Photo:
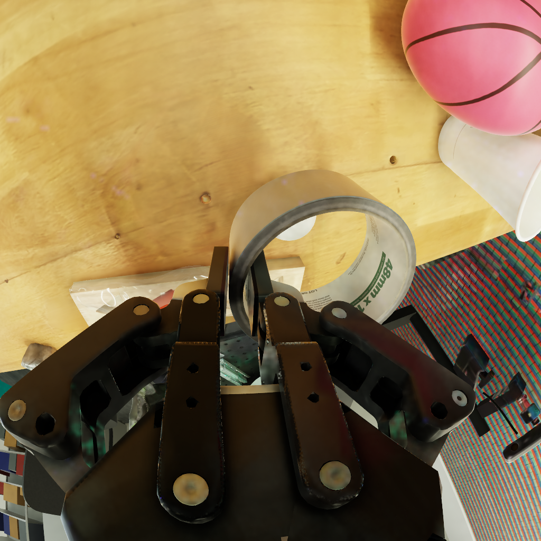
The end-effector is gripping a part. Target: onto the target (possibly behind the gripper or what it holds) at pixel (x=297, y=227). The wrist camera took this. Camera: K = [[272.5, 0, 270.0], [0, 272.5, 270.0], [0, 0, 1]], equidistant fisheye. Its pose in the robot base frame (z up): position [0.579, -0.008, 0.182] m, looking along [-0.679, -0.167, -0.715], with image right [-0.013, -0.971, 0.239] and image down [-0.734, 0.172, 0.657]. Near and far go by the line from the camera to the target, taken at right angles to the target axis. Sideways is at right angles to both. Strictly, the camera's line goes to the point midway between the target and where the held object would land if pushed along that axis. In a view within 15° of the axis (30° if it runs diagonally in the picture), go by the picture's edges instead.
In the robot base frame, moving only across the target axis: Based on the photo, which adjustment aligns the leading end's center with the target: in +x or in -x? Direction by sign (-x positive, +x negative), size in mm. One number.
2.7
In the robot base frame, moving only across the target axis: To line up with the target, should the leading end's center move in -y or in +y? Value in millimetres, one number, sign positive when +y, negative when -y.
-0.9
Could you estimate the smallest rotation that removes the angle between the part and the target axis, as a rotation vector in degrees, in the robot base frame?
[6, -8, 0]
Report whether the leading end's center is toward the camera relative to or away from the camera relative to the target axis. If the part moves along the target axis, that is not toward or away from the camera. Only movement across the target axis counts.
toward
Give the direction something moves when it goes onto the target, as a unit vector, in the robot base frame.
[0.00, 0.00, -1.00]
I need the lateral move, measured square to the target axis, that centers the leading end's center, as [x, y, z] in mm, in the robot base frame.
[-2.7, -0.9, 0.0]
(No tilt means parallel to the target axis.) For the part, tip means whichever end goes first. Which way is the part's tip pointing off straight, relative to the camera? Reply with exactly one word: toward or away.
away
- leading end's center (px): (306, 242)
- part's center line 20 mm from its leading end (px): (315, 260)
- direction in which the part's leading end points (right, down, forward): [-0.14, -0.56, 0.82]
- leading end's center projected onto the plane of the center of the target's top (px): (296, 224)
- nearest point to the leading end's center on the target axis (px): (307, 245)
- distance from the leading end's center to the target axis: 2.9 mm
